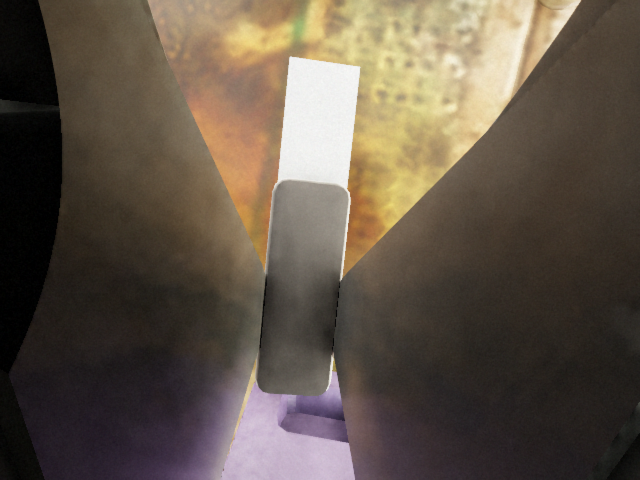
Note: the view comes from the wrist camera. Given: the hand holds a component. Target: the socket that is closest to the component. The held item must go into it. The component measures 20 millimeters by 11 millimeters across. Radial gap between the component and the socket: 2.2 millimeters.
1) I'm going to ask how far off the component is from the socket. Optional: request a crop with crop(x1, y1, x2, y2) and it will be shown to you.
crop(60, 40, 450, 430)
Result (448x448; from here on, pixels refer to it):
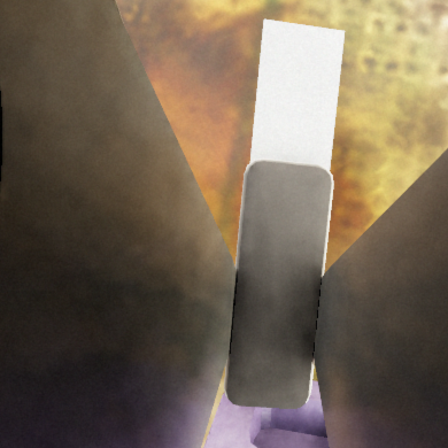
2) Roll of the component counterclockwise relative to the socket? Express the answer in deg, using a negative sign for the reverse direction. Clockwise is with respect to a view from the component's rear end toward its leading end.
10
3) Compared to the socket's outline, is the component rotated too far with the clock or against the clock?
against
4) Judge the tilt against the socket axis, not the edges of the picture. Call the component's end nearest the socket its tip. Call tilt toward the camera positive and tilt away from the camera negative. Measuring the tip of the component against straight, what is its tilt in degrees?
+25°
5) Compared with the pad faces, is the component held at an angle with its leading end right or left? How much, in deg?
0°
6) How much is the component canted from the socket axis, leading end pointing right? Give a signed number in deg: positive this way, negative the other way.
0
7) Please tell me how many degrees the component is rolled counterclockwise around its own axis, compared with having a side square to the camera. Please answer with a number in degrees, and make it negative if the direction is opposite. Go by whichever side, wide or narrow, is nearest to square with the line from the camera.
3
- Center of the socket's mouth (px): x=300, y=425
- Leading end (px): x=266, y=400
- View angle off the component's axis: 62°
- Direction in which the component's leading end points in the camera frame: [-0.10, 0.99, 0.06]
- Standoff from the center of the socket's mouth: 8 mm
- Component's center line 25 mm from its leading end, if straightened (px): x=271, y=320
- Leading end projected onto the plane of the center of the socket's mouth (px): x=264, y=423
